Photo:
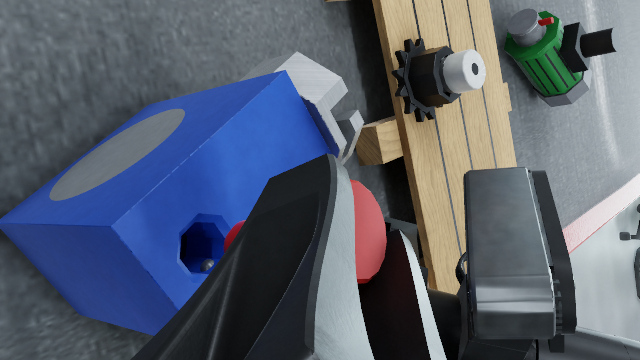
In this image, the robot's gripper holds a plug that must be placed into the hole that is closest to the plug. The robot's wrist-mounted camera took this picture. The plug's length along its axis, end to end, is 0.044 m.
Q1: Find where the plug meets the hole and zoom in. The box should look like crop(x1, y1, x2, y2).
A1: crop(110, 20, 450, 360)
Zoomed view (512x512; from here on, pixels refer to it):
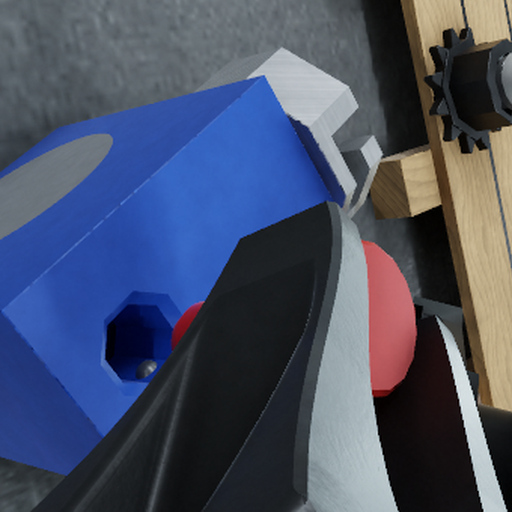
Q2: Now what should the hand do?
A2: Tilt the plug's tail end 8.2° down in the image and 4.8° closer to the camera, pivoting on its leading end. Shift the plug 2.3 mm farther from the camera. Then guide it straight in.
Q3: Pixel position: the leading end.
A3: [193, 344]
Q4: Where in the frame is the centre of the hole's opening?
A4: [146, 343]
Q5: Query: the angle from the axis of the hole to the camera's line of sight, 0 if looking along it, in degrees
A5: 34.9
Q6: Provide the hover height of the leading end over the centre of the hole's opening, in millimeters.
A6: 19.1
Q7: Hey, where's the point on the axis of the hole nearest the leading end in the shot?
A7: [202, 347]
